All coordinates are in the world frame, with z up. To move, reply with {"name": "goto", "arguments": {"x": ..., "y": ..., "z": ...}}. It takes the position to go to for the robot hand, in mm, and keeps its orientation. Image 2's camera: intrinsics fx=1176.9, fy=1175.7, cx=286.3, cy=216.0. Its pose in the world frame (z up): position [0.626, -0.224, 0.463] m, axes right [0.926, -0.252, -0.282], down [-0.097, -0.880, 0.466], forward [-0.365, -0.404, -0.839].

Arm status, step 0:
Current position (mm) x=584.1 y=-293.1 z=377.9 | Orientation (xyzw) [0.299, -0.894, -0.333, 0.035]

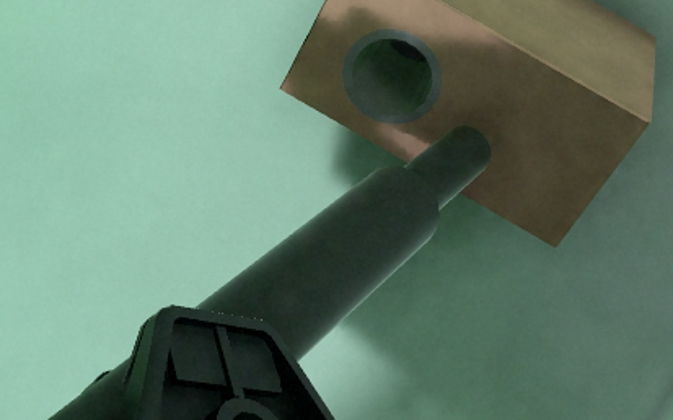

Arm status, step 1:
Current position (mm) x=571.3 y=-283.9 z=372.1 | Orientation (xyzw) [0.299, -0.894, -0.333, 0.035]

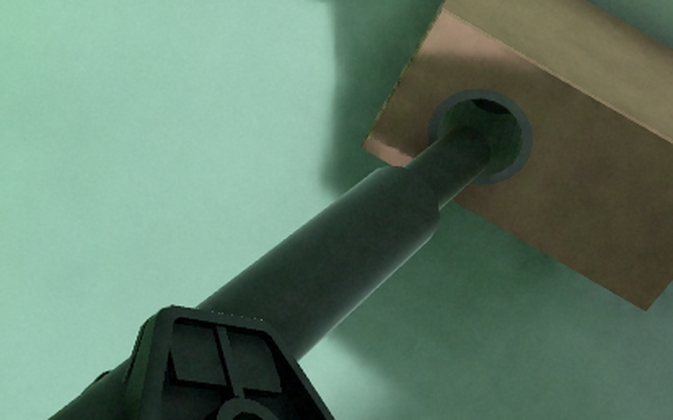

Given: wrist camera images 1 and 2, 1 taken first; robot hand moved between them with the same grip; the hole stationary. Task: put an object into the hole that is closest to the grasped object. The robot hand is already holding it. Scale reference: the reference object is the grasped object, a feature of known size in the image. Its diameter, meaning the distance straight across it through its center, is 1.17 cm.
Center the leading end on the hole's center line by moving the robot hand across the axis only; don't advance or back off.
{"name": "goto", "arguments": {"x": 573.0, "y": -282.9, "z": 372.1}}
